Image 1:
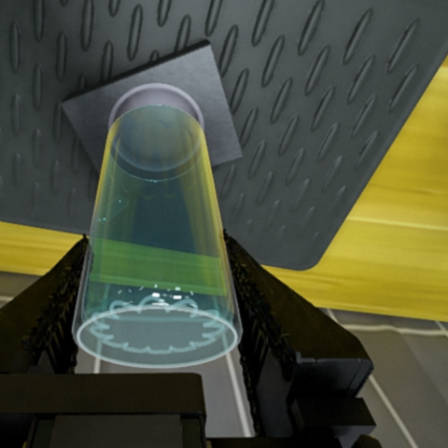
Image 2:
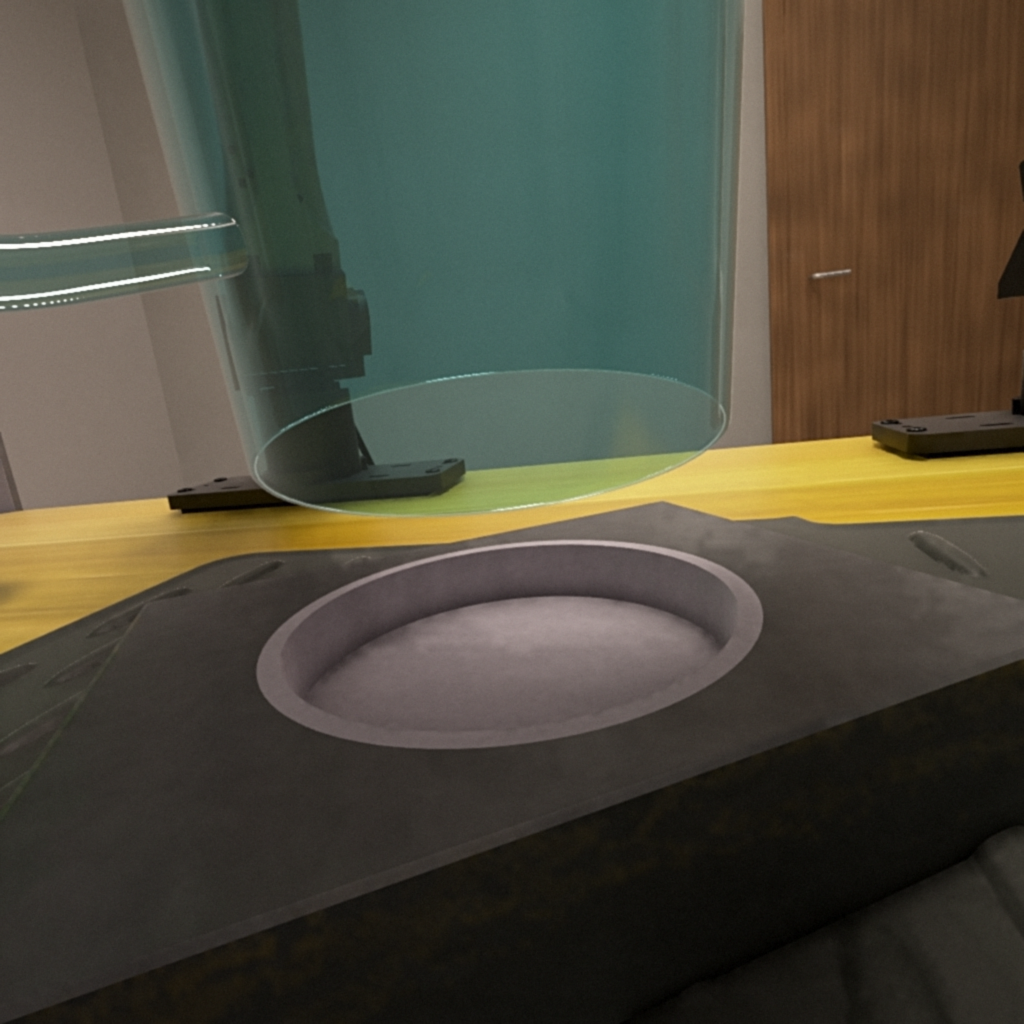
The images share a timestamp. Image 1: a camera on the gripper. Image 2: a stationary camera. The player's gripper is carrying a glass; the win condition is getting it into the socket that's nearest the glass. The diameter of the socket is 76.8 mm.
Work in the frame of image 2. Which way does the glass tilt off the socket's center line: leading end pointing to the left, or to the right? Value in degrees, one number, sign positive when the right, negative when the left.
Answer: 0

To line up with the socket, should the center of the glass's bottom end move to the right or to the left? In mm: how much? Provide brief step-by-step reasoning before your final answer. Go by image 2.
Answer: Leading end at (489, 421), socket at (507, 607)
Gap along the axis ≈ 32.7 mm
Pushed straight in, it lands at (511, 605)
Its miss has a component of 3.9 px to the right
Scale that way ≈ 5.65 px/mm
Offset = 3.9 / 5.65 = 0.7 mm
Answer: 0.7 mm left

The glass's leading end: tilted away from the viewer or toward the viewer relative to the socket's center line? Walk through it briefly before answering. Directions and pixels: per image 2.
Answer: If it were straight, the glass would be seen about 86° from end-on
It's seen about 74° from end-on
Its back end leans 86 - 74 = 12° toward the viewer, so its leading end points away from the viewer
Answer: Away

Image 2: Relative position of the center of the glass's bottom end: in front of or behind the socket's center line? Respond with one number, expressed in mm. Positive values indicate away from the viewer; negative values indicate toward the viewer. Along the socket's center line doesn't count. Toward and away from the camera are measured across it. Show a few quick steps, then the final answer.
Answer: Image 2: leading end at (489, 421), socket at (507, 607)
Image 1: leading end at (155, 146), socket at (155, 130)
Let g be the gap along the axis, d the offset away from image 2's camera, and s the offset to the right in image 2
s ≈ 0.7 mm
In image 2 it looks 30.7 mm out along the axis: 0.93 g + 0.36 d = 30.7
In image 1 it looks 12.3 mm out along the axis: 0.4 g - 0.91 d - 0.11 s = 12.3
Solving: g = 32.7 mm, d = 0.8 mm
Answer: 0.8
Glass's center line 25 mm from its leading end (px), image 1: (156, 168)
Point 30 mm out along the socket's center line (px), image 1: (155, 145)
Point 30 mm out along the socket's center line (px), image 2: (487, 438)
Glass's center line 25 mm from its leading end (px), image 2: (471, 260)
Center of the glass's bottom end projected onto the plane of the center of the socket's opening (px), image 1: (156, 129)

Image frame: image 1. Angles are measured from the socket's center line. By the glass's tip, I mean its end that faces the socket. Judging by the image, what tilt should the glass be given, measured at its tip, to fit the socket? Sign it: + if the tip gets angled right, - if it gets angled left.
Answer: 2°

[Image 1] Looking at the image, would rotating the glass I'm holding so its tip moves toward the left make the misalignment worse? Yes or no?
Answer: Yes
